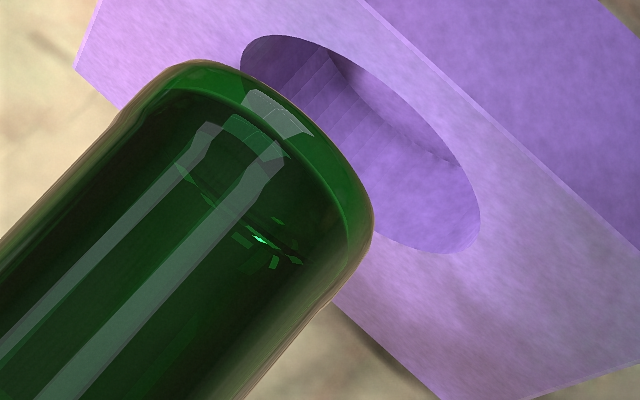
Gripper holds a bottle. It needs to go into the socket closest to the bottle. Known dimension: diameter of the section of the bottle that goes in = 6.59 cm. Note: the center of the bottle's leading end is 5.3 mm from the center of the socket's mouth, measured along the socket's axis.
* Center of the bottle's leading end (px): (277, 149)
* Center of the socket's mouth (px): (356, 148)
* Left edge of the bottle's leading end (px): (184, 66)
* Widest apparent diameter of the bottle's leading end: 248 px
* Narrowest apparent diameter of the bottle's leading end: 94 px
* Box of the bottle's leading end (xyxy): [181, 56, 376, 236]
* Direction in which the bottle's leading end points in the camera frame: [0.61, -0.70, 0.37]
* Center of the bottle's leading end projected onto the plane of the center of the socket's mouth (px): (291, 134)
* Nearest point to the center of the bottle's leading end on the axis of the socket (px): (342, 164)
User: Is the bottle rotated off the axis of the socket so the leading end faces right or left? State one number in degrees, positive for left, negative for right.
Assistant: 0.0
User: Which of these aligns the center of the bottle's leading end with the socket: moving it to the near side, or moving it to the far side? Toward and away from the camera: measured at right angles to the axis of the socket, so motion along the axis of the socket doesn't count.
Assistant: Near side
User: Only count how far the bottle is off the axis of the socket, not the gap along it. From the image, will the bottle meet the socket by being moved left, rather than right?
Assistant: No
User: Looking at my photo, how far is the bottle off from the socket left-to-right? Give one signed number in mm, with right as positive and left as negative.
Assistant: -14 mm
